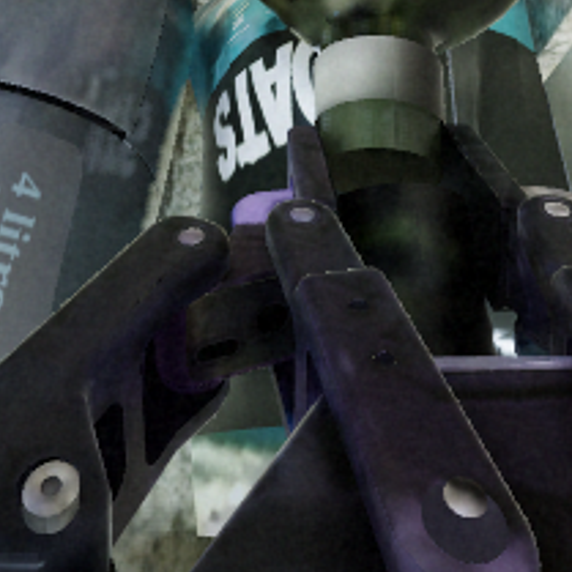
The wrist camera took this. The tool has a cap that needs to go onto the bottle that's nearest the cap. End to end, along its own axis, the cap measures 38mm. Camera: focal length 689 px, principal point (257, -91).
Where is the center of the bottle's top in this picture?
(380, 174)
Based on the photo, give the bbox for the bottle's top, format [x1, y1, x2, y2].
[318, 147, 443, 198]
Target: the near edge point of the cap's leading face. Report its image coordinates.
(391, 183)
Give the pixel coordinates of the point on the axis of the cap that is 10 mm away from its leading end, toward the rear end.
(399, 263)
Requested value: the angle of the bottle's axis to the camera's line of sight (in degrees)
67
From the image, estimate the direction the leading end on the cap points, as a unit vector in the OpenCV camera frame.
[-0.01, -0.72, 0.69]
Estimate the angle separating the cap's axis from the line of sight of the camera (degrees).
70
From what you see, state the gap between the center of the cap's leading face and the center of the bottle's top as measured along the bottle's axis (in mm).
9.6
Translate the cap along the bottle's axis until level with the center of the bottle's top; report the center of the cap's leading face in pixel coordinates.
(390, 167)
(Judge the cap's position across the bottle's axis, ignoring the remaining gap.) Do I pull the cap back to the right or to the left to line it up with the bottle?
left
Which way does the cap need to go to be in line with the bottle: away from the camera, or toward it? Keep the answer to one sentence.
It needs to go away from the camera.
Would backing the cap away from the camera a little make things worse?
No
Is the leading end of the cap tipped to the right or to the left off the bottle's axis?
left
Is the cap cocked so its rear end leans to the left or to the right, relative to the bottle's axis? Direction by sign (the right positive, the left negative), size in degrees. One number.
6
